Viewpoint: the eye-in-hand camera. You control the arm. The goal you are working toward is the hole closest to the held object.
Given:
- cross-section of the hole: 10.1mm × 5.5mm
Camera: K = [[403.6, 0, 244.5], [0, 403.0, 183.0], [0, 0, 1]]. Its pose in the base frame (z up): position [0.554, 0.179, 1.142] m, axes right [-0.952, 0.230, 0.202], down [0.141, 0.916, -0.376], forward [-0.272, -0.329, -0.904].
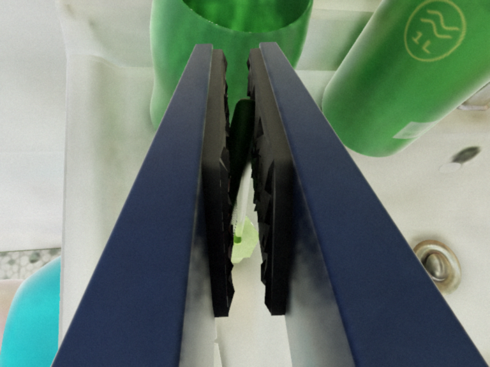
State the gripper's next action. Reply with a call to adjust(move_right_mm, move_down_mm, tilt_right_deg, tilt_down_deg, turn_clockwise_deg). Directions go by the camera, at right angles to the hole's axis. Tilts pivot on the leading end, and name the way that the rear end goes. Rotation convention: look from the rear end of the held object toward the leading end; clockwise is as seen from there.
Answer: adjust(-1.7, 5.0, 0, 9, -17)

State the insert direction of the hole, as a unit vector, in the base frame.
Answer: [-0.26, -0.29, -0.92]

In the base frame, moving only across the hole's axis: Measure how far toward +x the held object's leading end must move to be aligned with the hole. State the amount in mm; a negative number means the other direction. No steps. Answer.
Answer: 2

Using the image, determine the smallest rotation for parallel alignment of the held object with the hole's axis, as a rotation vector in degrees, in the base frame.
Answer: [-9, 3, 2]

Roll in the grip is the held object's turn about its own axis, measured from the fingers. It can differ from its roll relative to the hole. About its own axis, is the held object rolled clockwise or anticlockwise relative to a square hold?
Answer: Clockwise

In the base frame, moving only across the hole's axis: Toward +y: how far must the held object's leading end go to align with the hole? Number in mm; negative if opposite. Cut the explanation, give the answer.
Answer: 4
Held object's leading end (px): (239, 230)
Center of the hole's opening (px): (237, 237)
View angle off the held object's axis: 5.5 degrees
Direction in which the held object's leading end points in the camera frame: [-0.02, 0.21, 0.98]

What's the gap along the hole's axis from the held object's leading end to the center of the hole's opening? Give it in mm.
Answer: Unclear from nearly end-on: roughly 0 to 24 mm. A look from the side would help.
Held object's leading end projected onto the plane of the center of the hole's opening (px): (239, 230)
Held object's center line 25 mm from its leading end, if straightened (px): (239, 233)
